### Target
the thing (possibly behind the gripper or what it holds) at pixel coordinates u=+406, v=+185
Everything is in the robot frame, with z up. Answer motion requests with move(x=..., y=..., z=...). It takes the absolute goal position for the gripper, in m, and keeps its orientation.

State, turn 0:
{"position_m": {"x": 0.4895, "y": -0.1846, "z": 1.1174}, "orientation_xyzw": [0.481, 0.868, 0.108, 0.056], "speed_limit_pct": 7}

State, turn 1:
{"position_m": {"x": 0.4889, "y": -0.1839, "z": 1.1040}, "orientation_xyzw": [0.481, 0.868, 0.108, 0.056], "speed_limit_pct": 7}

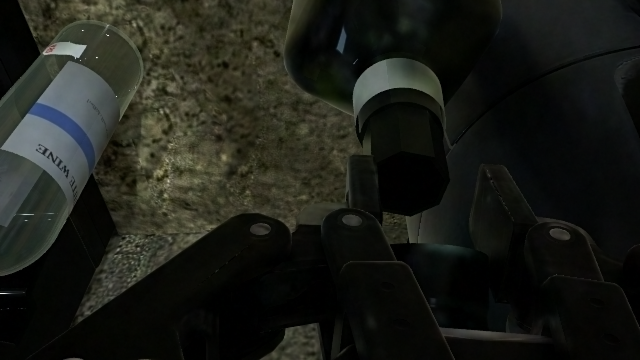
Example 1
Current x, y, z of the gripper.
{"x": 0.4889, "y": -0.1839, "z": 1.1040}

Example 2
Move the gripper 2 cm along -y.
move(x=0.4889, y=-0.2039, z=1.1040)
